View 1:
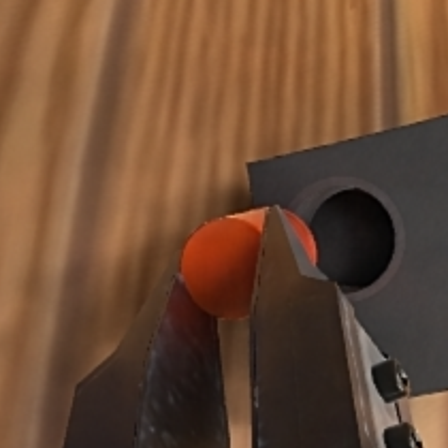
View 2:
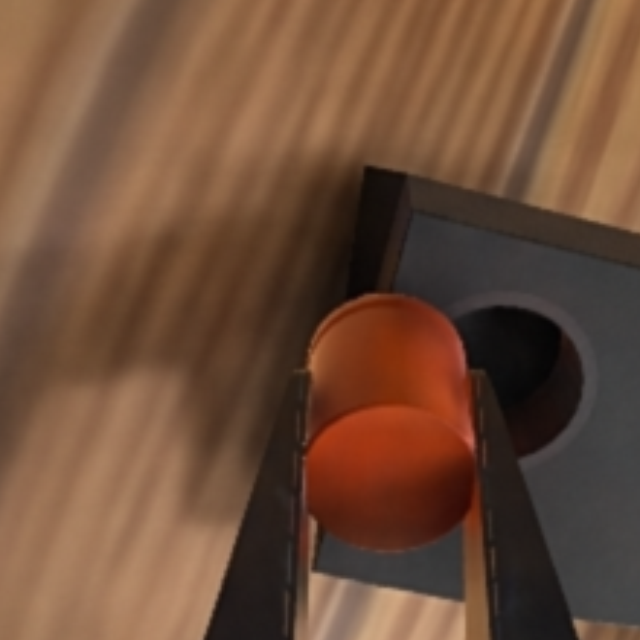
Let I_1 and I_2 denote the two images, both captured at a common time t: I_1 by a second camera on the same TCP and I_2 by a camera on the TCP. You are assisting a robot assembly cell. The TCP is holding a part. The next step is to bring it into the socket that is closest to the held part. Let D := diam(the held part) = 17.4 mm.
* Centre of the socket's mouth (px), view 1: (340, 239)
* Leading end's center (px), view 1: (269, 254)
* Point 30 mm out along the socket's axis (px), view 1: (294, 245)
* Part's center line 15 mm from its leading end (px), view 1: (245, 263)
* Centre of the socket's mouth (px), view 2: (498, 387)
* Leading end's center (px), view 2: (386, 364)
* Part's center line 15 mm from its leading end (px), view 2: (388, 432)
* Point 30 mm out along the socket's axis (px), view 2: (540, 527)
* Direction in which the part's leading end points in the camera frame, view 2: [-0.03, -0.25, 0.97]
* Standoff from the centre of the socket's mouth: 0.8 mm
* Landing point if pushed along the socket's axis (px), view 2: (386, 361)
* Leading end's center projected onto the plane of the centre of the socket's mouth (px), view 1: (270, 253)

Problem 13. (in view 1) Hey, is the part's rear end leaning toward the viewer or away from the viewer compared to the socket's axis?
Toward

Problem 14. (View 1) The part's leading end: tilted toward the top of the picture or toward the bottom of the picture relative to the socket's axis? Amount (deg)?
4 degrees up

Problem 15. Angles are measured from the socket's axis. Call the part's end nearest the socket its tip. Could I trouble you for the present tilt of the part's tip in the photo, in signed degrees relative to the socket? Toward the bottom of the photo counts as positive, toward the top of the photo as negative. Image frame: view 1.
-4°

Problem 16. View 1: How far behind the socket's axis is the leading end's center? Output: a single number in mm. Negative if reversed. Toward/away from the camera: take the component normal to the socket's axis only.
13.2

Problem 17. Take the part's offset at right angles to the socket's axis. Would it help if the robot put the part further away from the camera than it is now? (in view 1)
No
